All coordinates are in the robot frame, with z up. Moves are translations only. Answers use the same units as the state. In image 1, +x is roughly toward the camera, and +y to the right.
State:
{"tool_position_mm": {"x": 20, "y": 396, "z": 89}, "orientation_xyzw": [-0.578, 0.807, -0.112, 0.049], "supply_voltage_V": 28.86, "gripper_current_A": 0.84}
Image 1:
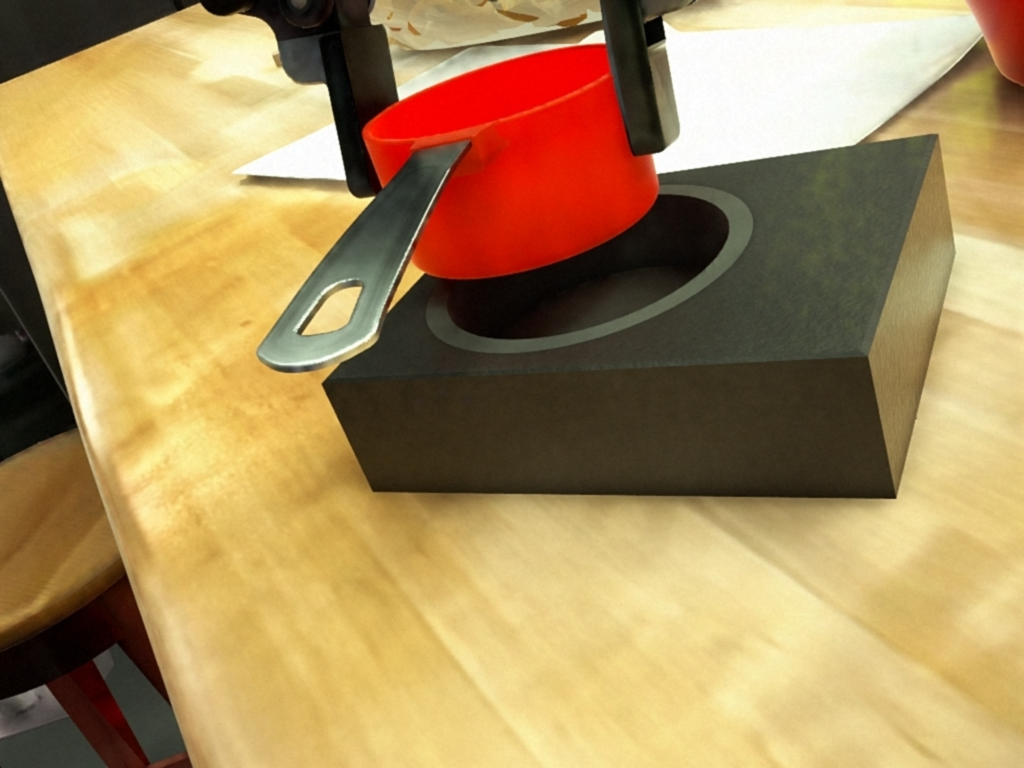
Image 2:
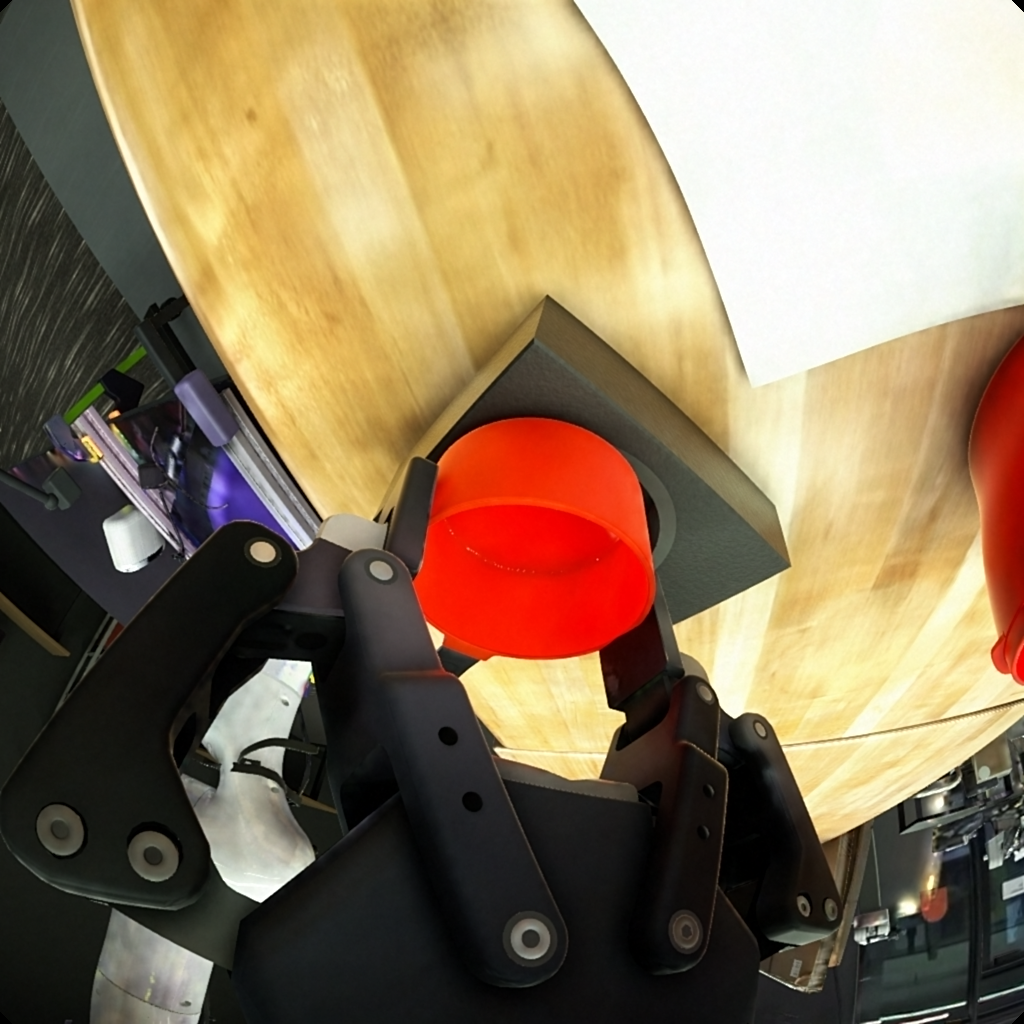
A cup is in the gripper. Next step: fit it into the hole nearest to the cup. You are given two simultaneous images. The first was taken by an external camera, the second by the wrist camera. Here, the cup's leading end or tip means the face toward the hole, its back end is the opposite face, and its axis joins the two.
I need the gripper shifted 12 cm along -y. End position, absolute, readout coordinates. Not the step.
{"x": 20, "y": 276, "z": 89}
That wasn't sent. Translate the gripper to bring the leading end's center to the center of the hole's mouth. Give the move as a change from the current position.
{"x": 15, "y": 9, "z": -6}
